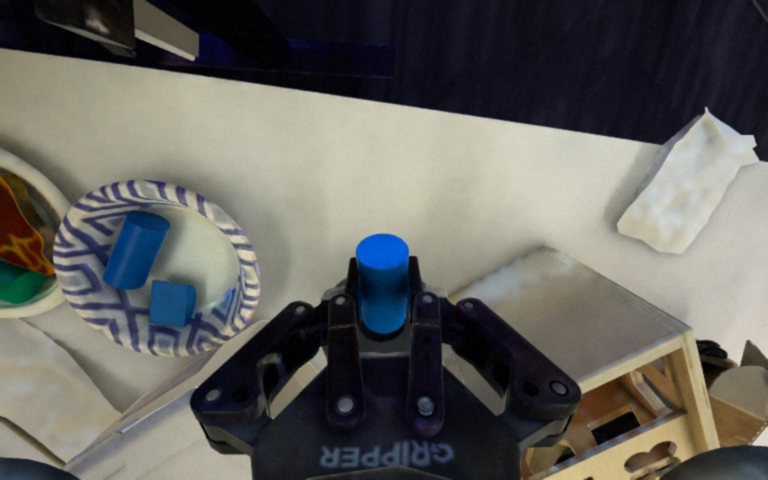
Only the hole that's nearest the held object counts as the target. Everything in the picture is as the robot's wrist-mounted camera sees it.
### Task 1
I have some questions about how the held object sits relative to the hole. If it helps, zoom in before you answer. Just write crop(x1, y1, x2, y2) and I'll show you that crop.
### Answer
crop(290, 200, 470, 380)
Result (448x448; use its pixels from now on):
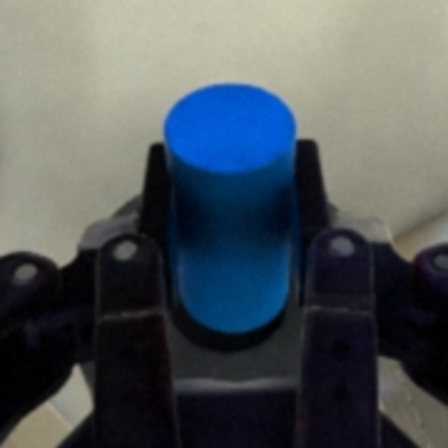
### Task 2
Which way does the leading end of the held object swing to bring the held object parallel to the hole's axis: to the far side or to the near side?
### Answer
Far side
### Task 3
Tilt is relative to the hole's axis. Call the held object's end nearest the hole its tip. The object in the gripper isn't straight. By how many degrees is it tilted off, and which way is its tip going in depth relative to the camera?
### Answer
7°, tip toward the camera
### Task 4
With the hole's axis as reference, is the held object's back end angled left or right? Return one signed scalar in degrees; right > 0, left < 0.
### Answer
-1
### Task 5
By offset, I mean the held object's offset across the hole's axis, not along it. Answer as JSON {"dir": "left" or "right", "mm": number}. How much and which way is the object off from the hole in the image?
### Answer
{"dir": "right", "mm": 1.9}
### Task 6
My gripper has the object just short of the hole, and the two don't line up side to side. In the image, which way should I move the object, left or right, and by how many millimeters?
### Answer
Left, 1.9 mm
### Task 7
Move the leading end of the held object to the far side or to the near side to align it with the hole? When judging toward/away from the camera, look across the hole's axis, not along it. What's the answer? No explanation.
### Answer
Far side
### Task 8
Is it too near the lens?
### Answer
Yes
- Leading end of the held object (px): (234, 285)
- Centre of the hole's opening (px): (227, 293)
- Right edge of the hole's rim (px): (289, 292)
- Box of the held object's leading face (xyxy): [180, 243, 287, 333]
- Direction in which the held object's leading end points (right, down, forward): [0.02, 0.75, 0.66]
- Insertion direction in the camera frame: [0.00, 0.67, 0.74]
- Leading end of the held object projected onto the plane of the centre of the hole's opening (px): (234, 305)
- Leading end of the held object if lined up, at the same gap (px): (227, 273)
